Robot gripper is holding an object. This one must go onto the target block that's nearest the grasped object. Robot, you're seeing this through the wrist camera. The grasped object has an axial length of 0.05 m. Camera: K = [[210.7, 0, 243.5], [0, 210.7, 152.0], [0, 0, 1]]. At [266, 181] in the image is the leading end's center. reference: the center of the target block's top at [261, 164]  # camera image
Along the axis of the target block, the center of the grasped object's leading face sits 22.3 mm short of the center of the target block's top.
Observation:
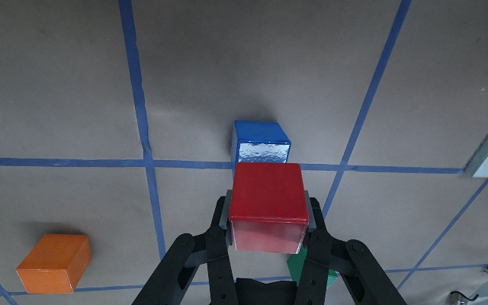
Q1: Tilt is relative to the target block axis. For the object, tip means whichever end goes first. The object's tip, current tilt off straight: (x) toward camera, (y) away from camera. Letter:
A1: x

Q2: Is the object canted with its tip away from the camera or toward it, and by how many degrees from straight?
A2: Tip toward the camera, 9.6°

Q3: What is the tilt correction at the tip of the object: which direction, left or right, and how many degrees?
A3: Left, 14.2°

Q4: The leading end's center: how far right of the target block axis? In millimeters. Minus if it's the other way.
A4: -0.5

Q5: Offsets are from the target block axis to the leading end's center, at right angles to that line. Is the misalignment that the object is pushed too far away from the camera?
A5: Yes

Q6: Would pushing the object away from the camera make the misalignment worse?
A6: Yes

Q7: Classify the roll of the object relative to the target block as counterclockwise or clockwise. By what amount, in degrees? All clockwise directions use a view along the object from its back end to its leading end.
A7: Counterclockwise, 8.8 deg

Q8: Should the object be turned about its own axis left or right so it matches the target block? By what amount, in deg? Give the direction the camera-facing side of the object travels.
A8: Right, 8.8 deg

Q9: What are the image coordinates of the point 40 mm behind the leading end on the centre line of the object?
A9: [267, 225]

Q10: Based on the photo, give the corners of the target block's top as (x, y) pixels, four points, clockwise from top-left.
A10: [238, 140], [292, 142], [281, 185], [233, 185]

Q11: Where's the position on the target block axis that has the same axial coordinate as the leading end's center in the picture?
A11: [266, 179]

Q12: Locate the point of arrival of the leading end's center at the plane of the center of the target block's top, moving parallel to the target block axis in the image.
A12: [261, 166]

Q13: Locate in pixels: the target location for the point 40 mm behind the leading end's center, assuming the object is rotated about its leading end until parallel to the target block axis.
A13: [278, 217]
